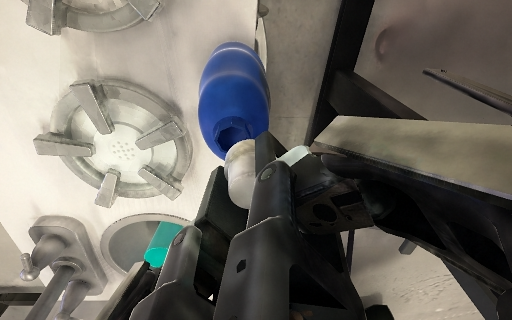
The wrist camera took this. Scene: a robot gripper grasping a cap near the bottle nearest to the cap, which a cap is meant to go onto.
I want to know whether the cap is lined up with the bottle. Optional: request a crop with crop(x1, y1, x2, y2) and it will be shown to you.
crop(200, 110, 310, 220)
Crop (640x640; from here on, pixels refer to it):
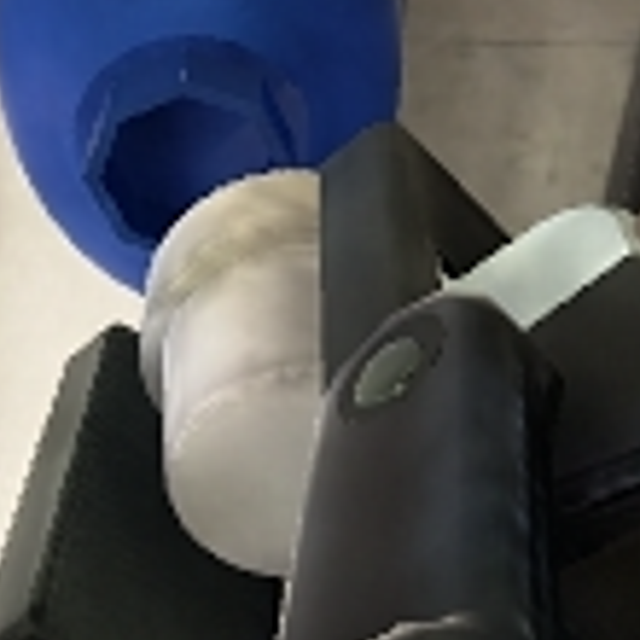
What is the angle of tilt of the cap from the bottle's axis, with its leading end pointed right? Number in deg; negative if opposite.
0
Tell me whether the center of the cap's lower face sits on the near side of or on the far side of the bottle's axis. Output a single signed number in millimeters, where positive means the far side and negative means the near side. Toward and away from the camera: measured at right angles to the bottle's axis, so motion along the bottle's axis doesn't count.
0.9
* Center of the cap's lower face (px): (296, 300)
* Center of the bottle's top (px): (189, 176)
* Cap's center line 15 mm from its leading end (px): (300, 410)
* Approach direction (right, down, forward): [-0.04, -0.55, 0.83]
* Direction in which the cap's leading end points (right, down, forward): [-0.04, -0.54, 0.84]
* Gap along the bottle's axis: 19.1 mm
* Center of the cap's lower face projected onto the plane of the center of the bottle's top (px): (290, 186)
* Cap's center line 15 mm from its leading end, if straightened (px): (301, 413)
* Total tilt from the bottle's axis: 1°
